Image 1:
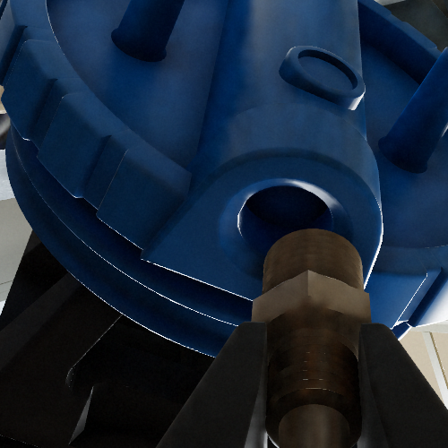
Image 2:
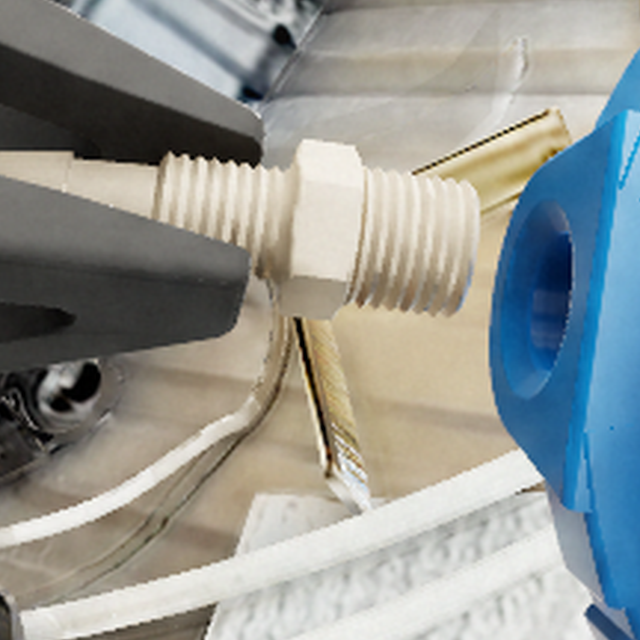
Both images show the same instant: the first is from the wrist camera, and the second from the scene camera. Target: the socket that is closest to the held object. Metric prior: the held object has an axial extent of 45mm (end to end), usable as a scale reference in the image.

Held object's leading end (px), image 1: (312, 266)
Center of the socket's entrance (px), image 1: (284, 233)
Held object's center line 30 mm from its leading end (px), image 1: (314, 435)
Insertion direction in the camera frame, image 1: [0.05, -0.51, 0.86]
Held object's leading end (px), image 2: (462, 250)
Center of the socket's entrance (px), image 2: (534, 299)
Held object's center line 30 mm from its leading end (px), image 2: (145, 207)
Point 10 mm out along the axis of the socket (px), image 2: (433, 285)
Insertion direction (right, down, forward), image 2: [0.97, 0.13, 0.20]
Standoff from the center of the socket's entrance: 7.2 mm
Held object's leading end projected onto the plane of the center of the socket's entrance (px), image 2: (533, 260)
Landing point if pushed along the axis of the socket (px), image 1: (313, 233)

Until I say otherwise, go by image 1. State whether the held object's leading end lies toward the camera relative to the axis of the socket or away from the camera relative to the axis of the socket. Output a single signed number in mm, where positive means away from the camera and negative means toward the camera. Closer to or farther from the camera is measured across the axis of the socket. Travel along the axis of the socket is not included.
-0.2

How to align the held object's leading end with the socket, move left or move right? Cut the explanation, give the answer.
Left

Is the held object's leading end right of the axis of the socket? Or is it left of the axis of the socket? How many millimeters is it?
Right, 4.1 mm

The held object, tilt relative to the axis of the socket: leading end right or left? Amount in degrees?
Left, 1°

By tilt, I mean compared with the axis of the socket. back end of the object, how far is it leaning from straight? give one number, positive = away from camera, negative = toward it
-3°

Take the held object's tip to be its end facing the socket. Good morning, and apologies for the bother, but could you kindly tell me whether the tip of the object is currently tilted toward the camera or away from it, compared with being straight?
Away
